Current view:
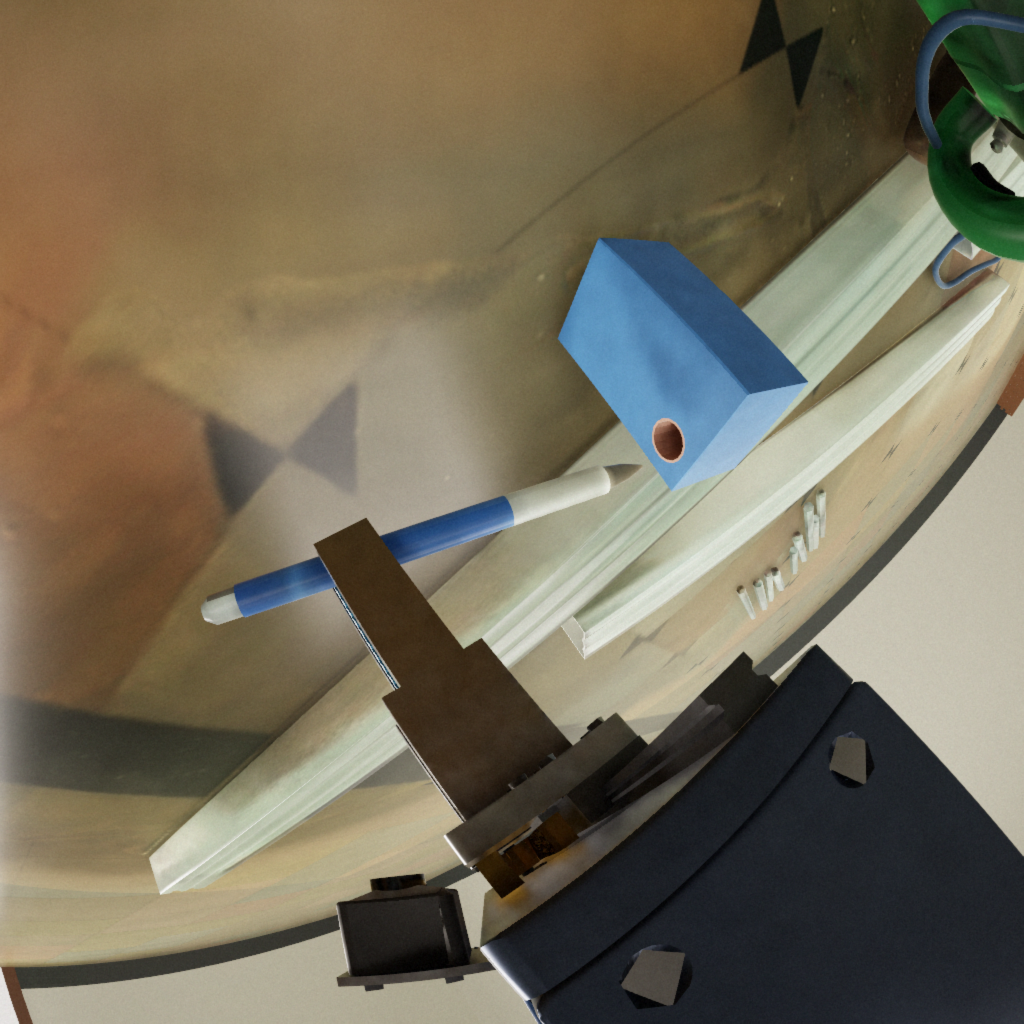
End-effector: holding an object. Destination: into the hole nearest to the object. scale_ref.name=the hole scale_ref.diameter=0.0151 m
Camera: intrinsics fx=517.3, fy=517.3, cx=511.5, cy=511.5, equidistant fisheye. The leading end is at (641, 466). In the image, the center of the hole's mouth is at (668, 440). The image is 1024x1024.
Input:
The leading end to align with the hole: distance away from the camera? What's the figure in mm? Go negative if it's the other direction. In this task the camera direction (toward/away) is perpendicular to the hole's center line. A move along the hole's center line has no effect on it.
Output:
3.7

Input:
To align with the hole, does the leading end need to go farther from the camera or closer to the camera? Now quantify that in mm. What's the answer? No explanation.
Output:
3.7 mm farther

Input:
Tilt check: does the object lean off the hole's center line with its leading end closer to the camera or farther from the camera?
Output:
closer

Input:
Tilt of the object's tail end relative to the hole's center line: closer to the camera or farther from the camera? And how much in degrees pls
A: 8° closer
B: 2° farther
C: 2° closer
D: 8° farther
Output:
D

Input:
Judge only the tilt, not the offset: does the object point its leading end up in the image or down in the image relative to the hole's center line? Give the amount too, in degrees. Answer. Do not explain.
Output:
1° up

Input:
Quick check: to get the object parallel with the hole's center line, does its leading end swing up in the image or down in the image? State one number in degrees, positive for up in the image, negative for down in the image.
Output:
-1
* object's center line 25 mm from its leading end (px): (581, 486)
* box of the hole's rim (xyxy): [653, 420, 682, 460]
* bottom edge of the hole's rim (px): (673, 460)
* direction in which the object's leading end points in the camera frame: [0.90, -0.30, 0.32]
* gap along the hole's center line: 19.6 mm
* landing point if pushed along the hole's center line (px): (679, 454)
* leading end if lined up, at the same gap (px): (630, 451)
